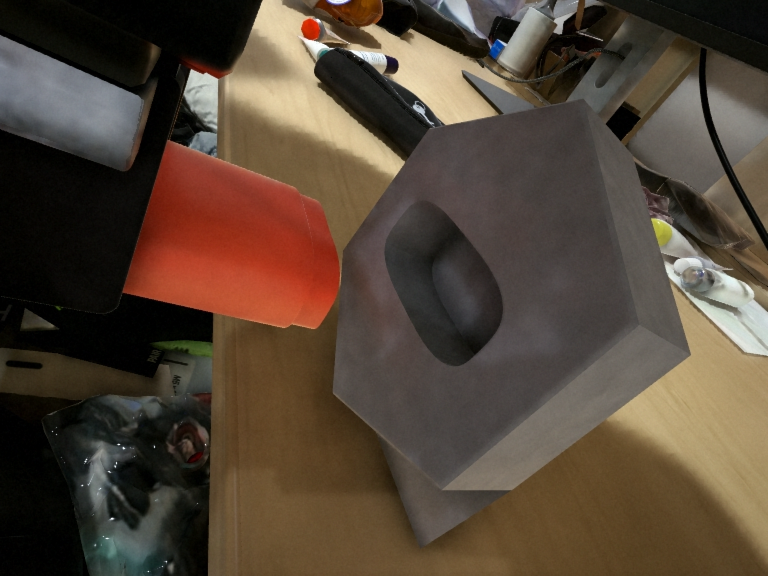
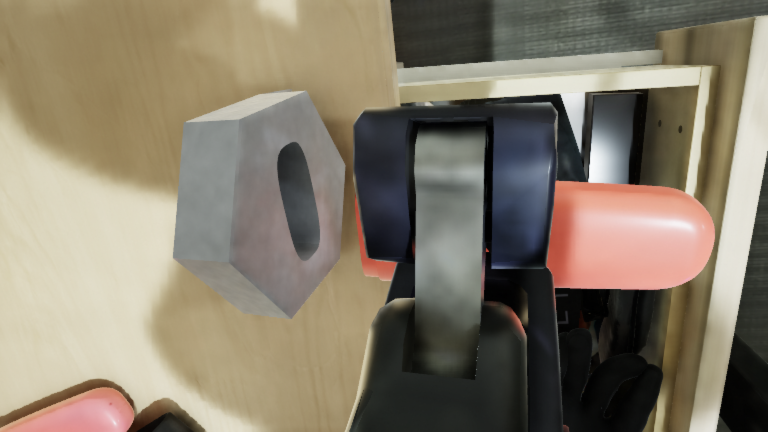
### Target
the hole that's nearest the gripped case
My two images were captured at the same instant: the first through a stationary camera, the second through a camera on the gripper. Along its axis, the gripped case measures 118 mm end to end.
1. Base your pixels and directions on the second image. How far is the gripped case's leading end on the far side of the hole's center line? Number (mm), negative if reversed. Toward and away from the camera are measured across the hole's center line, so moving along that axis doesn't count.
23.0
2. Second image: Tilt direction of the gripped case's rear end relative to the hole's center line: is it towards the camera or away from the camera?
Away
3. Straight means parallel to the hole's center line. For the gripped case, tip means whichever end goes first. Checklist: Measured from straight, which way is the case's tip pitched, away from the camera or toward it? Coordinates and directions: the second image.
The tip is pitched 6° toward the camera.
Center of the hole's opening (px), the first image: (432, 272)
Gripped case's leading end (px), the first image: (313, 257)
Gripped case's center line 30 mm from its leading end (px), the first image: (176, 215)
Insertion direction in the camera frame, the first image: [0.76, 0.29, 0.58]
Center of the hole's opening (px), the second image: (300, 203)
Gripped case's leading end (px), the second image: (364, 228)
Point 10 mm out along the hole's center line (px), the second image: (325, 203)
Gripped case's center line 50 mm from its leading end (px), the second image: (495, 233)
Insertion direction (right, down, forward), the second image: [-0.94, -0.03, 0.35]
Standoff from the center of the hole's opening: 15.5 mm
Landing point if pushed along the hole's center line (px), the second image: (329, 227)
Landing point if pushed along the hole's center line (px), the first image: (365, 277)
